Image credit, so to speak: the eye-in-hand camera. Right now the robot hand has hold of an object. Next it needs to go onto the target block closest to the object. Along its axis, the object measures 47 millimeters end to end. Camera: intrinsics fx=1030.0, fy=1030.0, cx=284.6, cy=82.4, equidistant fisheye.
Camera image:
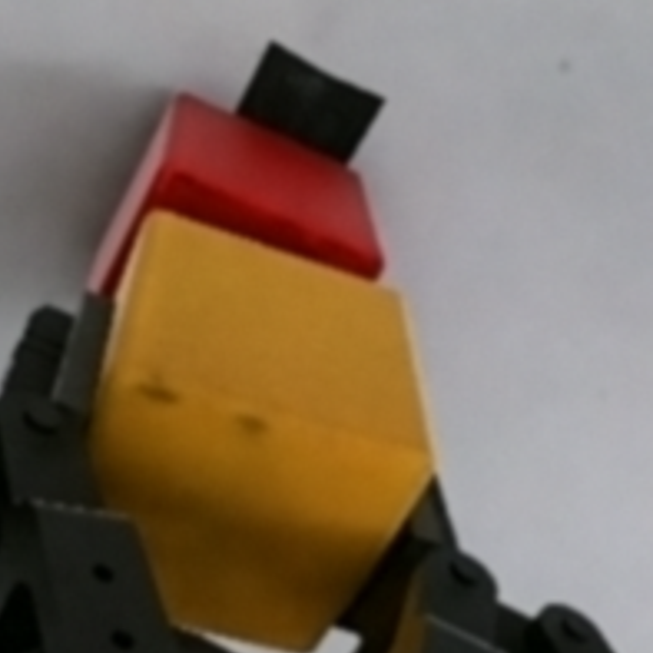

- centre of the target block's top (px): (223, 317)
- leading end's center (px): (234, 351)
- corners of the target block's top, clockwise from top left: (163, 163), (389, 265), (276, 448), (65, 363)
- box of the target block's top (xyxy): [65, 163, 389, 448]
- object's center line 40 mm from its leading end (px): (224, 503)
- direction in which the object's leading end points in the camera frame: [-0.01, -0.35, 0.94]
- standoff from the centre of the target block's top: 10.6 mm
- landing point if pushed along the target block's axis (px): (234, 322)

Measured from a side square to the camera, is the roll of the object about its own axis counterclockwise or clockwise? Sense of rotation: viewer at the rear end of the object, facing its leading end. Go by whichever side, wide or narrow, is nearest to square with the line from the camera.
clockwise

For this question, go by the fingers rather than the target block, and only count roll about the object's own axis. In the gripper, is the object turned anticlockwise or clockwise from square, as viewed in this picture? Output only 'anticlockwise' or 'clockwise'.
anticlockwise

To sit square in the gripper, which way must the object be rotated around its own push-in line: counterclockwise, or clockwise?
It must be rotated clockwise, by 6 degrees.

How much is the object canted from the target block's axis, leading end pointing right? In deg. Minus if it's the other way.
1

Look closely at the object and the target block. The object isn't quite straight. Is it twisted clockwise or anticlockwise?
anticlockwise

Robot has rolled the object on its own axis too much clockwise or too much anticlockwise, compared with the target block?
anticlockwise

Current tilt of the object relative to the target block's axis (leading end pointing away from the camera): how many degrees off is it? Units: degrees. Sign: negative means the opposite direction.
-4

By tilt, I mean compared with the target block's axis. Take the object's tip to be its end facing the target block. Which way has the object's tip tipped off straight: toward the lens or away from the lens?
Toward the lens, by 4°.
